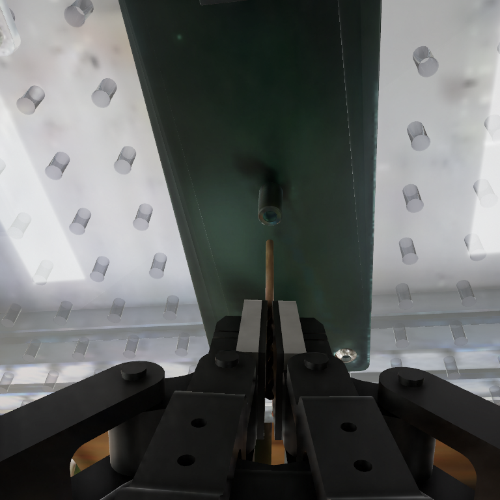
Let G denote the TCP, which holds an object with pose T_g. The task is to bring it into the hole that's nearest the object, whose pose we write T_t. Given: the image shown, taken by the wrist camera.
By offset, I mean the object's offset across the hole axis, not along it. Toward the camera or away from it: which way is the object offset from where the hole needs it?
Away
